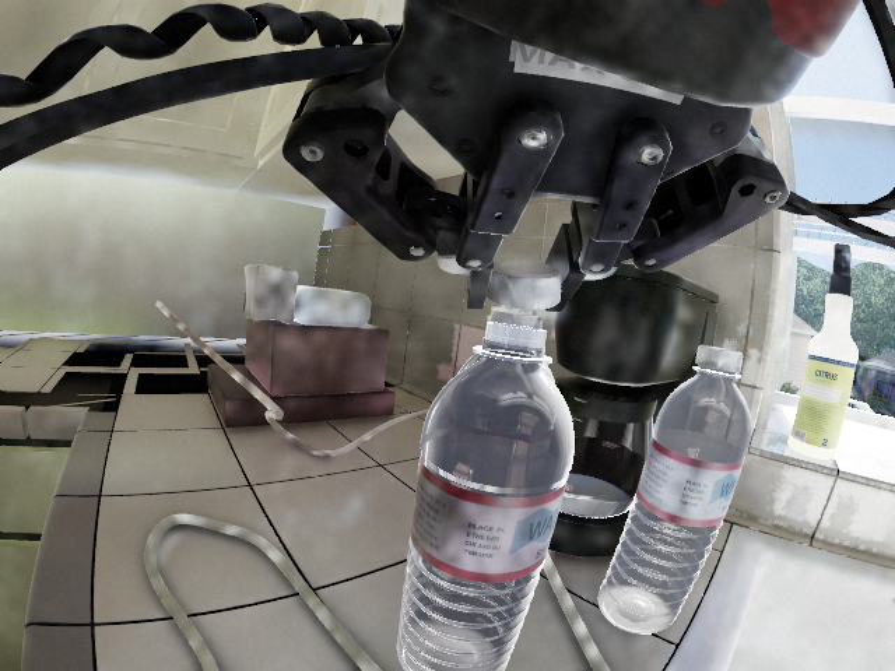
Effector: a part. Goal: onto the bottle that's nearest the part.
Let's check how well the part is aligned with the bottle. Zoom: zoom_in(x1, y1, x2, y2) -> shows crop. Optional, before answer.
zoom_in(450, 240, 590, 380)
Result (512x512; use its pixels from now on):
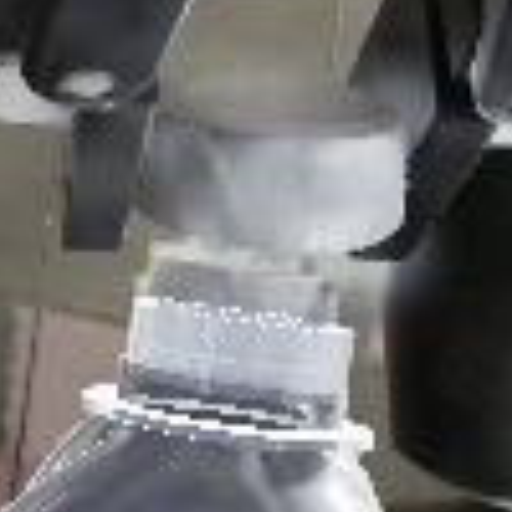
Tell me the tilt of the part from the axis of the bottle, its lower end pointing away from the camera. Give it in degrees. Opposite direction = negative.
21
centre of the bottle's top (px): (242, 314)
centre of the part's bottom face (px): (262, 202)
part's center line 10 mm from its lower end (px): (271, 113)
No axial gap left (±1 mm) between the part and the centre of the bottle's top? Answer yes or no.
no
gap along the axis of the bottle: 12.1 mm
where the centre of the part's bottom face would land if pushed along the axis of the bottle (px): (247, 314)
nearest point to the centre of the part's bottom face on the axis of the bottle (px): (258, 202)
